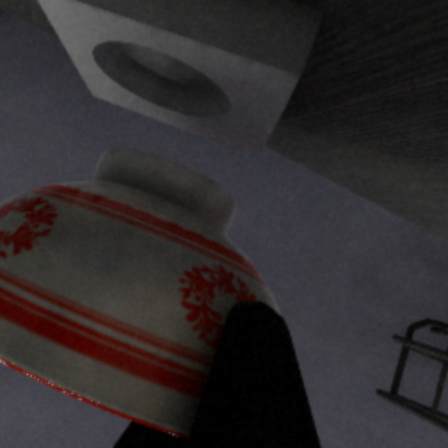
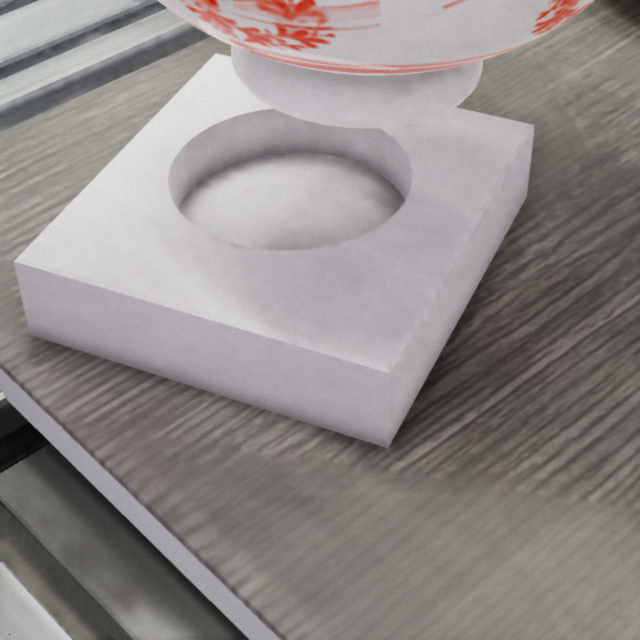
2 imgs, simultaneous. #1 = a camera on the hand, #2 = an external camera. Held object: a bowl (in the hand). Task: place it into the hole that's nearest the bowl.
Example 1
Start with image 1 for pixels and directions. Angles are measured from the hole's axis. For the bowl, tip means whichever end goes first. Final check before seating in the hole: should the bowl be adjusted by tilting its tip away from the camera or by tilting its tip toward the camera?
It should be adjusted by tilting its tip 4° toward the camera.

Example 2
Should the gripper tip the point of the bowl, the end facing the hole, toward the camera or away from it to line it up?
Toward the camera

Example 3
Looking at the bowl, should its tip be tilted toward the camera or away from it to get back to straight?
toward

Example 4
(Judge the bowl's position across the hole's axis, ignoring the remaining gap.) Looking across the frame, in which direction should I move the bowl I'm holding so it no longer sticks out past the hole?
To the left.

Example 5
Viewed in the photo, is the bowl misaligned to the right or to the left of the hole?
Right

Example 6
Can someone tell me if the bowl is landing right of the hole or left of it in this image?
It's landing right of it.

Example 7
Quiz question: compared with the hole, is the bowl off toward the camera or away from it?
Toward it
